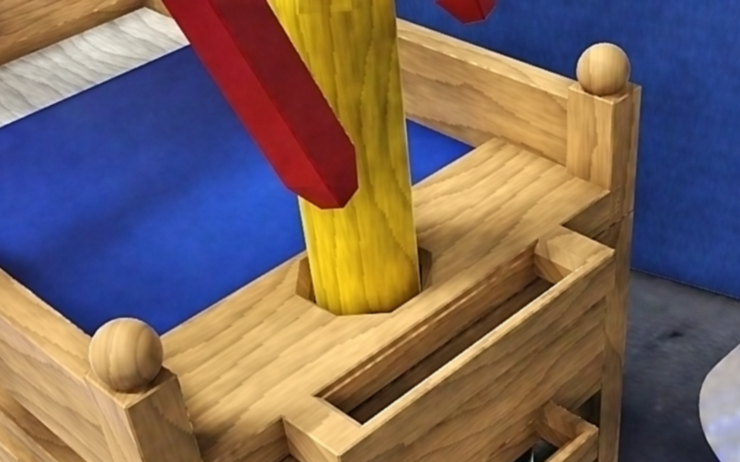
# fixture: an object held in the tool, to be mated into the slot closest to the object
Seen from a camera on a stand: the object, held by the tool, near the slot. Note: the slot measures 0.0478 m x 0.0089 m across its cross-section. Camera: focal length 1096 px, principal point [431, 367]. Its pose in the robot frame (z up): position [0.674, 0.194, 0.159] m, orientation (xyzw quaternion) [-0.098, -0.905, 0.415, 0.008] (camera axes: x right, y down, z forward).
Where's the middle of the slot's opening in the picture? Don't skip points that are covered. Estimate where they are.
[457, 323]
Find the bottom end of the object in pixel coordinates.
[415, 101]
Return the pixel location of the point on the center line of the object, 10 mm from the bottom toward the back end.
[379, 35]
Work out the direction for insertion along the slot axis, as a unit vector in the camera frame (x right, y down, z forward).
[0.07, 0.75, 0.66]
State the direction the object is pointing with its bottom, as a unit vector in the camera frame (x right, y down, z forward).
[0.44, 0.68, 0.59]
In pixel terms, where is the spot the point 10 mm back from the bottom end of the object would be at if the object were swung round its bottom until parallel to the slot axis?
[409, 27]
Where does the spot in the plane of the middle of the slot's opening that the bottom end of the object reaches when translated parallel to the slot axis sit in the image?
[434, 330]
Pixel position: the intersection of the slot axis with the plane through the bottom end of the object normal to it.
[442, 95]
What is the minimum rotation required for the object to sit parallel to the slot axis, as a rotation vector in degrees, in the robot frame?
[-4, -22, 0]
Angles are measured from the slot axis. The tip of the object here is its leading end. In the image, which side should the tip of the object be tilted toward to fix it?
Left
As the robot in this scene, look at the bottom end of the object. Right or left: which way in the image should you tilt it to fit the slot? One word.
left
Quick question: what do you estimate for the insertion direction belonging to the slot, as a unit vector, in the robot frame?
[0.00, 0.00, -1.00]
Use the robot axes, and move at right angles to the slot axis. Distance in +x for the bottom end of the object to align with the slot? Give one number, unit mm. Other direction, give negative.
-4
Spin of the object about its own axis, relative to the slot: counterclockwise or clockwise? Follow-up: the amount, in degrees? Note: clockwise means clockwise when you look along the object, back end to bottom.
14° counterclockwise
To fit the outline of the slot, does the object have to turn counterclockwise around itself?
No
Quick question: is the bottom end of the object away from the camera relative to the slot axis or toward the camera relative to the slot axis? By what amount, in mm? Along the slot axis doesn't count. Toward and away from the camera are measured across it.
1 mm toward
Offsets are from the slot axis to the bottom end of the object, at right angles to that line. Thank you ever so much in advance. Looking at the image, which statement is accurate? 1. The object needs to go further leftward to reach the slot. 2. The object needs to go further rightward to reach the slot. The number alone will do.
2
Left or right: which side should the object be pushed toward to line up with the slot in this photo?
right
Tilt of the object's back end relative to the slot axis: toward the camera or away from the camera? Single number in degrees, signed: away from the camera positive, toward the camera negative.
1
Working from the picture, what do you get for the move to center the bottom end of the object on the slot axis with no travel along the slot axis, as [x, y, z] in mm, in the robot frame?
[-3.7, -0.6, 0.0]
